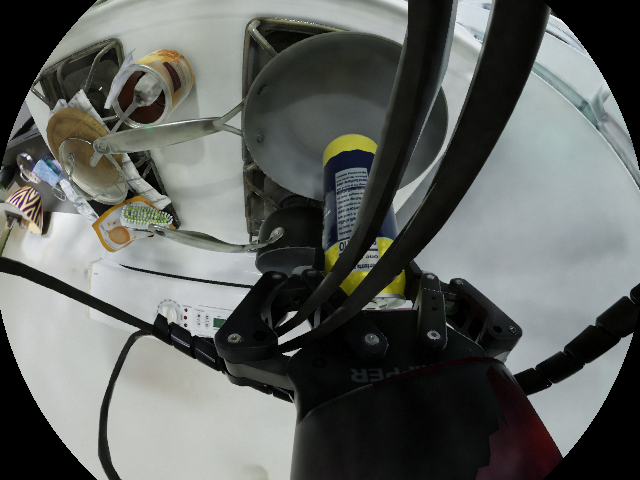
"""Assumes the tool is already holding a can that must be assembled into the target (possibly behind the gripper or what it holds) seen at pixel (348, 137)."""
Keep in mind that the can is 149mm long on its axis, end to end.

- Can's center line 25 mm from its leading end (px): (353, 169)
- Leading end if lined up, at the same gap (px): (349, 140)
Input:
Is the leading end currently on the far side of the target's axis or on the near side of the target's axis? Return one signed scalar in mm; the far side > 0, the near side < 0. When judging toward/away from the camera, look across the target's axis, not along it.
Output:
14.8
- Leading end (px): (351, 152)
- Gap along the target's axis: 6.3 mm
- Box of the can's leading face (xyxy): [327, 133, 375, 169]
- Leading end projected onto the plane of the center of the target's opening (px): (350, 148)
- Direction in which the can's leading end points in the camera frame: [0.01, -0.88, 0.47]
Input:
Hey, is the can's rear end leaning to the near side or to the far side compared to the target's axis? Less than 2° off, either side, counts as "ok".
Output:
ok
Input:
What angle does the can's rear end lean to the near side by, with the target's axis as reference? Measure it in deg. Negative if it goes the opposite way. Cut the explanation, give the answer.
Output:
-1
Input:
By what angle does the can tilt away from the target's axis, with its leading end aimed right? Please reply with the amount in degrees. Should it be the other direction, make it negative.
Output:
1
